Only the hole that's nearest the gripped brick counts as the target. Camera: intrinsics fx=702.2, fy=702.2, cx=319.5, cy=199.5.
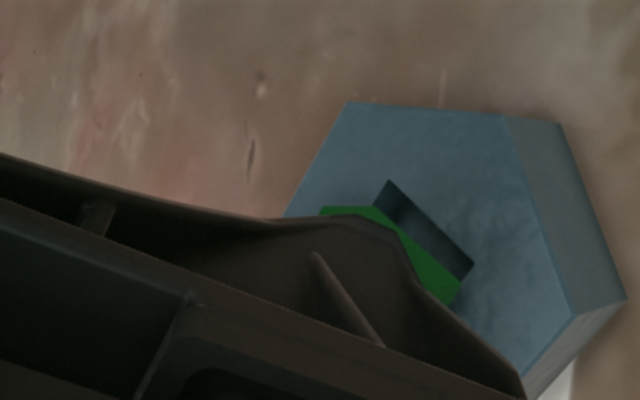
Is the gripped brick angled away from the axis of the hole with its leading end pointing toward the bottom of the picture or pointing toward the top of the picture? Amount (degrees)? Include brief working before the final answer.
Leading end at (387, 293)
10 mm back along its center line: (360, 296)
If it were straight, that would be at (361, 297)
The difference has a component of 1.0 px toward the top of the picture
At about 4.2 px/mm, that's 1.0 / 4.2 = 0.2 mm
Its tail end leans asin(0.2 / 10) = 1° that way, so its leading end points toward the bottom of the picture
Answer: Down, 1 degree
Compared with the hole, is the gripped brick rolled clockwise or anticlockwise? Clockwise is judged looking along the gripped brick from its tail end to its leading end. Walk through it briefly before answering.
Across its leading end, its midline runs from (347, 254) to (430, 335)
Matched to the hole, that would run from (350, 250) to (427, 340)
So it's rolled about 5° anticlockwise
Answer: Anticlockwise
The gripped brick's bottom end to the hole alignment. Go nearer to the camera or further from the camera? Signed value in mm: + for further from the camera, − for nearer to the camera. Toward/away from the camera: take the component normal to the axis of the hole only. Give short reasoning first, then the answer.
Leading end at (387, 293), hole at (396, 266)
Gap along the axis ≈ 6.9 mm
Pushed straight in, it lands at (403, 290)
Its miss has a component of 2.3 px nearer to the camera
Scale that way ≈ 3.11 px/mm
Offset = 2.3 / 3.11 = 0.7 mm
Answer: 0.7
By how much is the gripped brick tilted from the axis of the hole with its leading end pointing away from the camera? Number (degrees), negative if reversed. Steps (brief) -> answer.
If it were straight, the gripped brick would be seen about 38° from end-on
It's seen about 39° from end-on
Its tail end leans 39 - 38 = 1° further from the camera, so its leading end points nearer to the camera
Answer: -1
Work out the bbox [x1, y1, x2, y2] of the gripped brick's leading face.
[323, 205, 462, 384]
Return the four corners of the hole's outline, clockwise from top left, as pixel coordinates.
(388, 178), (475, 263), (405, 356), (330, 270)
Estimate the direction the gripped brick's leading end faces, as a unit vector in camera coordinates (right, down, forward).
[0.70, 0.00, 0.72]
